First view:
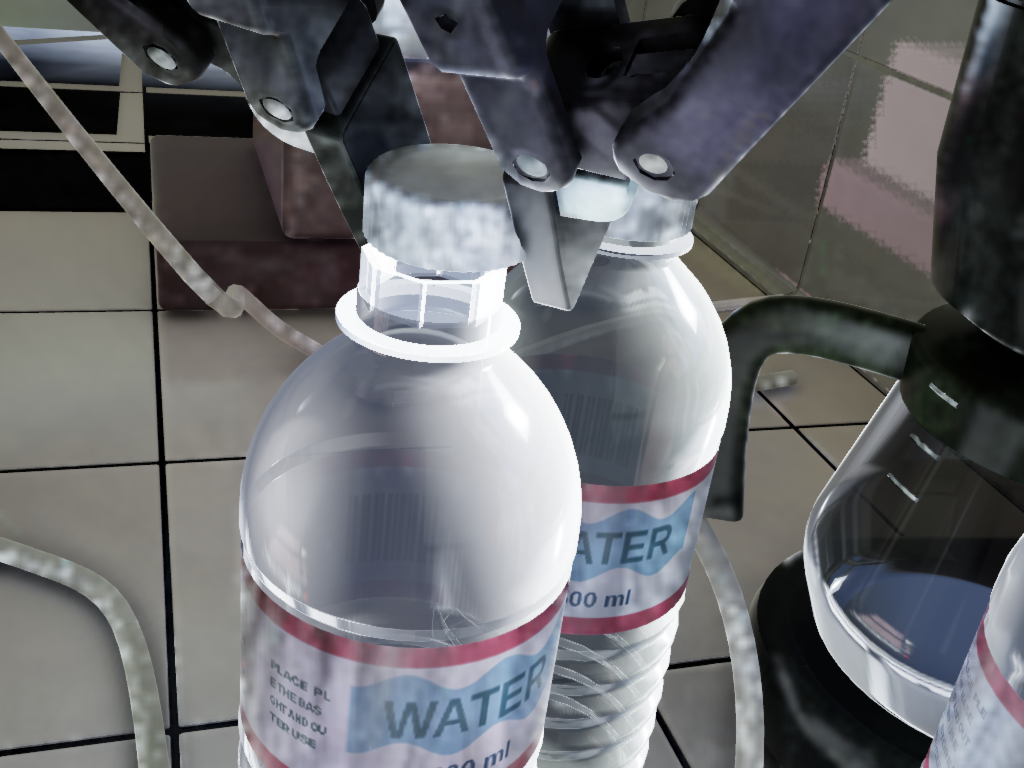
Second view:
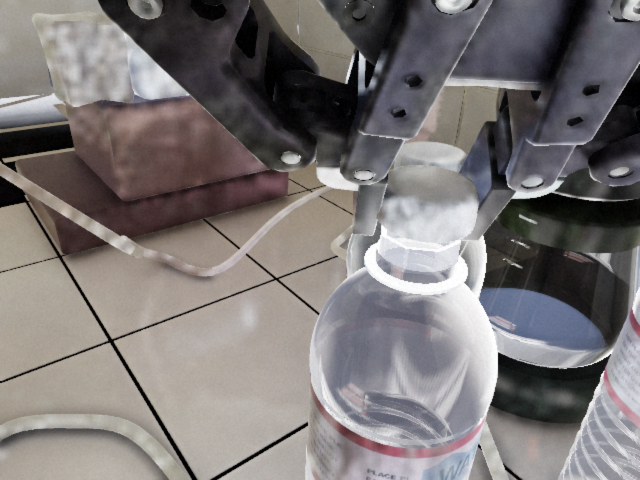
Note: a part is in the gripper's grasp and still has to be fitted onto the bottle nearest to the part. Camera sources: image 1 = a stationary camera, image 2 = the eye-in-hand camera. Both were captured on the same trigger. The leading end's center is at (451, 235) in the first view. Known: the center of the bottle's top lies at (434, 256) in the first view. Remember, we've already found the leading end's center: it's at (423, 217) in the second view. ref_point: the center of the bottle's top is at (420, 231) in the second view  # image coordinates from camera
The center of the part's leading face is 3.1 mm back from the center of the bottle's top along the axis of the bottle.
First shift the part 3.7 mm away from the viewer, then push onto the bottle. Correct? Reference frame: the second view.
No. That move goes the wrong way. Swing the part's top 3 deg away from the viewer, pivoting on its leading end. Move the part 3.7 mm toward the viewer. Then push it straight on.
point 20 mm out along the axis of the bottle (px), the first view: (444, 139)
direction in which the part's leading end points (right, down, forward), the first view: [-0.10, 0.85, 0.51]
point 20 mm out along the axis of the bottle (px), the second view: (429, 169)
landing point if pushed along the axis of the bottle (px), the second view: (422, 226)
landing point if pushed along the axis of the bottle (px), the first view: (449, 252)

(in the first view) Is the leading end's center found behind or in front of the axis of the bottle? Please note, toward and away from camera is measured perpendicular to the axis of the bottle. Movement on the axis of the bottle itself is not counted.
behind

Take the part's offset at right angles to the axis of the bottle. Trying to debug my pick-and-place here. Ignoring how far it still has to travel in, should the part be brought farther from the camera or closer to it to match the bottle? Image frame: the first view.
Closer

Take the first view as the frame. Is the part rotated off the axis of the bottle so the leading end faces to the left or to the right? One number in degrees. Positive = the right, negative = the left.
+1
